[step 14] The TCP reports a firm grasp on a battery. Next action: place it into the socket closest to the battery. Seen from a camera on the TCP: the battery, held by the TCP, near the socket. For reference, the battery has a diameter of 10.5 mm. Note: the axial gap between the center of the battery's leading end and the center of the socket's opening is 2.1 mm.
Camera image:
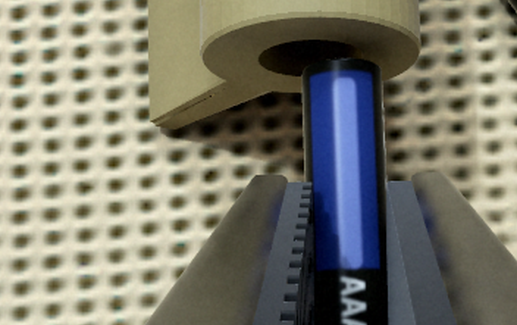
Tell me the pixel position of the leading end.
(341, 68)

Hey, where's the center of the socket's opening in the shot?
(311, 59)

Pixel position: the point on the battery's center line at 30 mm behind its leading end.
(350, 295)

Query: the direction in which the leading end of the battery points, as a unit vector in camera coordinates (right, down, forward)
[-0.04, -0.99, 0.12]

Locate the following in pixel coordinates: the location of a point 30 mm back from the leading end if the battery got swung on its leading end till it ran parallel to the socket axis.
(349, 296)

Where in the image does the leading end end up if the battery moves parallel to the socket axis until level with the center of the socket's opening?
(341, 52)

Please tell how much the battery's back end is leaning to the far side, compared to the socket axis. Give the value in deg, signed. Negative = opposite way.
-1

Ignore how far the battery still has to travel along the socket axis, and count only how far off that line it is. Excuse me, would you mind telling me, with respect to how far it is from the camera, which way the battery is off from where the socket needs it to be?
Too near the camera

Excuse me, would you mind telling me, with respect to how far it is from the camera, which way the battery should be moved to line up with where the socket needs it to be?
Farther from the camera
